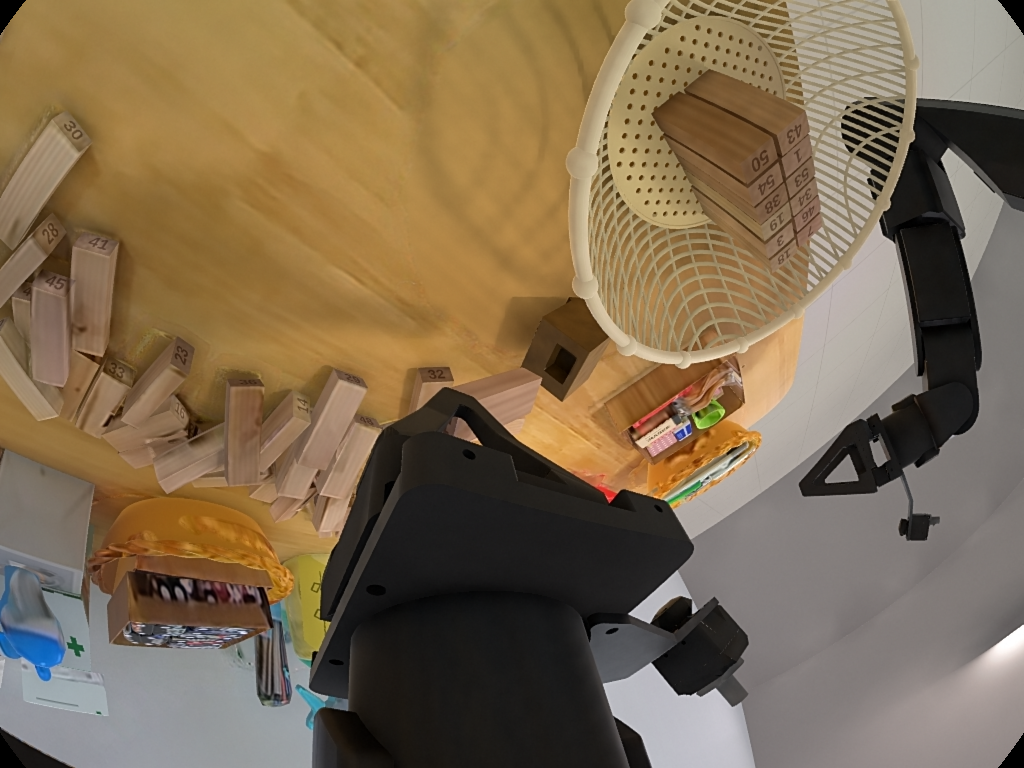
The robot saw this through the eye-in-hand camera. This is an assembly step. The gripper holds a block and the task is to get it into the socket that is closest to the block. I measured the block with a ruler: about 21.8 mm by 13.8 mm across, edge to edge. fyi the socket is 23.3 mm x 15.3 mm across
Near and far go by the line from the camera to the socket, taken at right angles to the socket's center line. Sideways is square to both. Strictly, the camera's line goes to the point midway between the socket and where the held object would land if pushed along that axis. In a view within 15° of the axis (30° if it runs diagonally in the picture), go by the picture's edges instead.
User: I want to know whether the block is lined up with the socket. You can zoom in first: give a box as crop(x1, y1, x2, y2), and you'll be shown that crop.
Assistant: crop(420, 310, 580, 470)
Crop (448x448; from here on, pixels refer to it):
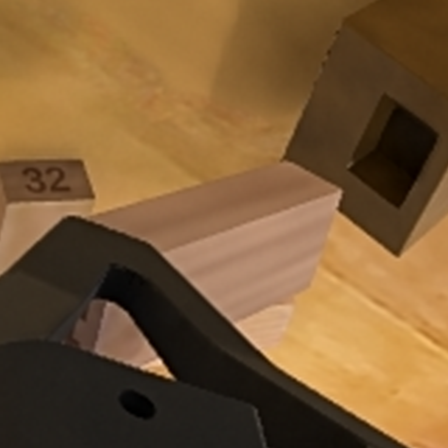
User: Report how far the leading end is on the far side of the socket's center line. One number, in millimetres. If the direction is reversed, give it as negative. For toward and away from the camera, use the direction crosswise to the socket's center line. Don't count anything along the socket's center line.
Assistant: -0.5
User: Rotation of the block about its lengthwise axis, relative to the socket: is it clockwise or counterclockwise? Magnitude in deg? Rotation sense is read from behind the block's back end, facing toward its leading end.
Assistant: counterclockwise, 13°
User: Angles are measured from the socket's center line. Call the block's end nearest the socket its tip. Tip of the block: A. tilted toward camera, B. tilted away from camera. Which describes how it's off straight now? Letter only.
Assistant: B
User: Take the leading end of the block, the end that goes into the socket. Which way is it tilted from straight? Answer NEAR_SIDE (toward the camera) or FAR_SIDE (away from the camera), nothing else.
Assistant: FAR_SIDE
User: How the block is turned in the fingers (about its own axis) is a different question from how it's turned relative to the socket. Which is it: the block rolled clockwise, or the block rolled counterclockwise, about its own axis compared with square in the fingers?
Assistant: counterclockwise
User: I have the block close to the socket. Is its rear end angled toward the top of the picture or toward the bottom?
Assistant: Top
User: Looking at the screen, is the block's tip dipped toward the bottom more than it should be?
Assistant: Yes
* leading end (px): (298, 224)
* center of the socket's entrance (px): (391, 152)
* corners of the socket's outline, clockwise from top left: (383, 91), (441, 134), (399, 210), (345, 169)
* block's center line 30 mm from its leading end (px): (207, 258)
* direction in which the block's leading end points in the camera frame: [0.55, -0.18, 0.82]
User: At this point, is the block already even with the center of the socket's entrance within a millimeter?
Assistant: no
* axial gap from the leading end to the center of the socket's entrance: 35.4 mm
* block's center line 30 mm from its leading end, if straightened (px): (199, 298)
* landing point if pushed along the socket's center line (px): (393, 152)
